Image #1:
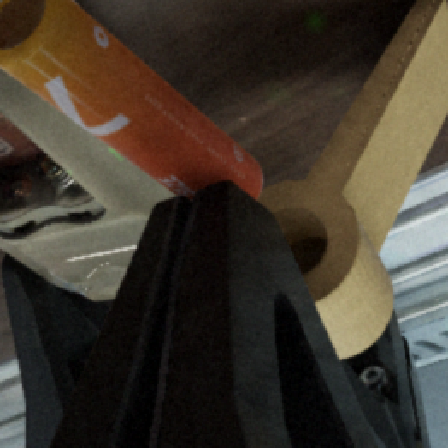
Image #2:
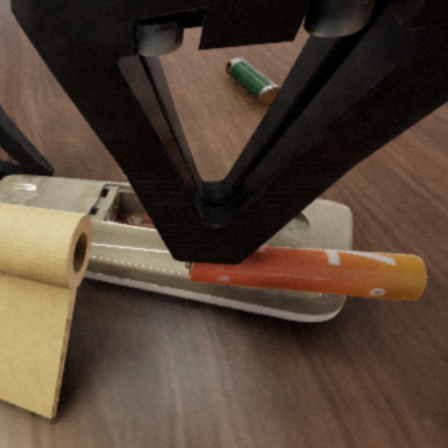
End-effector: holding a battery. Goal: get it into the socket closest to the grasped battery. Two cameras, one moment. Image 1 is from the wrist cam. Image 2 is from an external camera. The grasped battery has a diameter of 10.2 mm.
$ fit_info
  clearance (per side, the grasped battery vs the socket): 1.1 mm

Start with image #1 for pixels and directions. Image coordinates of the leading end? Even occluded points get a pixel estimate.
(236, 192)
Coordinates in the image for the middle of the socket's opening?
(290, 242)
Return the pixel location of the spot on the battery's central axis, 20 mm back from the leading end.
(152, 125)
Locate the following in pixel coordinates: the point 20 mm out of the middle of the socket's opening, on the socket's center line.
(252, 190)
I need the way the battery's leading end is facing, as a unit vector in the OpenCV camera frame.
[0.51, 0.47, 0.72]
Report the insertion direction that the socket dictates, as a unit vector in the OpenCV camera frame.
[0.33, 0.49, 0.81]
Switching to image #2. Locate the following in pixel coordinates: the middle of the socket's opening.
(80, 252)
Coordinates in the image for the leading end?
(185, 261)
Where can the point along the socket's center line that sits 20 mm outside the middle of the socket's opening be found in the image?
(153, 266)
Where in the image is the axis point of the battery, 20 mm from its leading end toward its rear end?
(280, 268)
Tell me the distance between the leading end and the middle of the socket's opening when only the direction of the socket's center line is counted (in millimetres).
27.4
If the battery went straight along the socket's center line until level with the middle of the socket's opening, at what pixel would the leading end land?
(79, 243)
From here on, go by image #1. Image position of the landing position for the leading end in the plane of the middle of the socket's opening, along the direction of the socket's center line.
(292, 263)
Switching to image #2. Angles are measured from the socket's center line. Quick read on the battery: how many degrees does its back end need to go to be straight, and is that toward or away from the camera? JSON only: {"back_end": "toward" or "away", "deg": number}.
{"back_end": "toward", "deg": 10}
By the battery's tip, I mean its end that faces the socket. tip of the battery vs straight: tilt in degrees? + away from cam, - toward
-10°
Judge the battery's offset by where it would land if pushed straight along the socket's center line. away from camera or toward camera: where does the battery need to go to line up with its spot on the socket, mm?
away from camera, 2.5 mm
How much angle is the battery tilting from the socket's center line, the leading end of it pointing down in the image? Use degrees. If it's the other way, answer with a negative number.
6
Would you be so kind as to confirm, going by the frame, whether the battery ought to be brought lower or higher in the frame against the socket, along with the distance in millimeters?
Lower, 2.8 mm
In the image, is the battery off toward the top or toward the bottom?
Top
